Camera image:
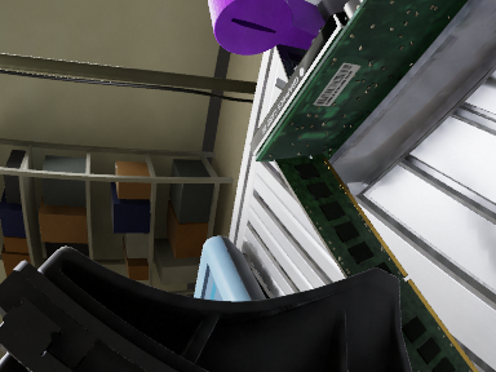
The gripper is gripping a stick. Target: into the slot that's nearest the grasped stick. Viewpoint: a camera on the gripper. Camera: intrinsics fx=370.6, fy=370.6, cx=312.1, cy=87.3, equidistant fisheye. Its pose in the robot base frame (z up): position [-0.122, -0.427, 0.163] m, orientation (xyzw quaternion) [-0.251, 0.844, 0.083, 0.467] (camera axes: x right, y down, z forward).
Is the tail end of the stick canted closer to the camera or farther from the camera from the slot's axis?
farther
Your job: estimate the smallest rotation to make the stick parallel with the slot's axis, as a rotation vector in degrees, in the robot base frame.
[3, 10, -6]
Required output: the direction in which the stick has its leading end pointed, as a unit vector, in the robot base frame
[0.96, -0.21, 0.19]
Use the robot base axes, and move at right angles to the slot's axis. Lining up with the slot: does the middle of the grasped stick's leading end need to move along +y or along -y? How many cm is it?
+y, 0.02 cm
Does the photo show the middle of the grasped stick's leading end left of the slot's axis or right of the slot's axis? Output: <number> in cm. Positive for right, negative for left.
0.08
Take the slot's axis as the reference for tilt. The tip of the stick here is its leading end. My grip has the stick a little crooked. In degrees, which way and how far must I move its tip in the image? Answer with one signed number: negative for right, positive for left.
-11.9°
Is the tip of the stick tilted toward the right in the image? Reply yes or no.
no
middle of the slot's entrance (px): (254, 26)
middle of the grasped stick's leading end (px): (299, 157)
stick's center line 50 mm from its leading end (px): (358, 247)
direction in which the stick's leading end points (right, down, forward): [-0.50, -0.68, 0.54]
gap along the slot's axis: 9.55 cm
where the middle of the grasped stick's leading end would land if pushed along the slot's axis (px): (255, 26)
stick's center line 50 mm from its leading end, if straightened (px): (336, 257)
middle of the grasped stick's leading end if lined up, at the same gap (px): (298, 157)
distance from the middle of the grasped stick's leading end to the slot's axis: 0.09 cm
